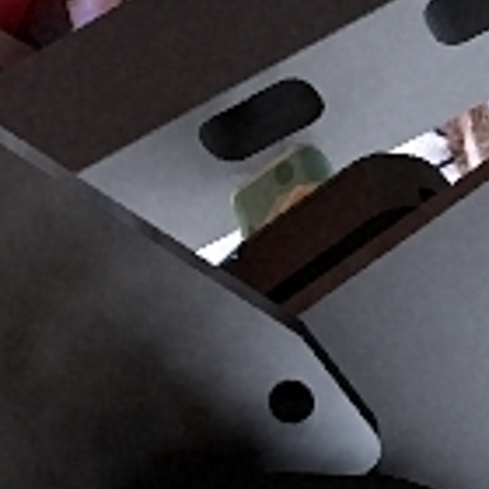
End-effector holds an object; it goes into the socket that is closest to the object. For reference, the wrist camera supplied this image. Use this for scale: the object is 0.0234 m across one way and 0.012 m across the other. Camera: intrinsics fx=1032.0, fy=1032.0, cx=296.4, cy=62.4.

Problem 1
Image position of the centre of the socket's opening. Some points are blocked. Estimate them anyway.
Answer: [261, 121]
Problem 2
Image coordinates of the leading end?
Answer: [279, 179]
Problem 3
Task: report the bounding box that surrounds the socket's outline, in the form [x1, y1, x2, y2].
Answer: [198, 78, 324, 162]
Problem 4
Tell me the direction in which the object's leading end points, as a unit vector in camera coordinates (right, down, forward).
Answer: [-0.24, -0.51, 0.83]
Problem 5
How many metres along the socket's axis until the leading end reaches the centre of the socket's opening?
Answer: 0.0136 m
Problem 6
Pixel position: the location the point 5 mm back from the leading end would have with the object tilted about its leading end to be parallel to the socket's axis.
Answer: [284, 197]
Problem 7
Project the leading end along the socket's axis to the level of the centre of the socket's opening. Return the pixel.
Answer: [267, 135]
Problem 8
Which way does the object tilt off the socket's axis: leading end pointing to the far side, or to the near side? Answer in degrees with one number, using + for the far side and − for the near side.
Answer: +12
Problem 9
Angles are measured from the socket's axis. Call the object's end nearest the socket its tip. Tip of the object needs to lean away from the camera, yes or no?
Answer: No
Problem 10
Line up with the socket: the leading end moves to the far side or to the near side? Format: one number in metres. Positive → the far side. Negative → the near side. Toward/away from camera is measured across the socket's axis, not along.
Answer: -0.0050
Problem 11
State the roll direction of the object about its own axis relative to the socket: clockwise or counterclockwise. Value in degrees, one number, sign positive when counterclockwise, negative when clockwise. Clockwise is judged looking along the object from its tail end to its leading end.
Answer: +4
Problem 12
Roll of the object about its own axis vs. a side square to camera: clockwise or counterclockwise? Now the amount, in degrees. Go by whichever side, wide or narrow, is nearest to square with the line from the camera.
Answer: counterclockwise, 19°
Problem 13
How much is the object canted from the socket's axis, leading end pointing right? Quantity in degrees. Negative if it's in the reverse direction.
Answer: -3
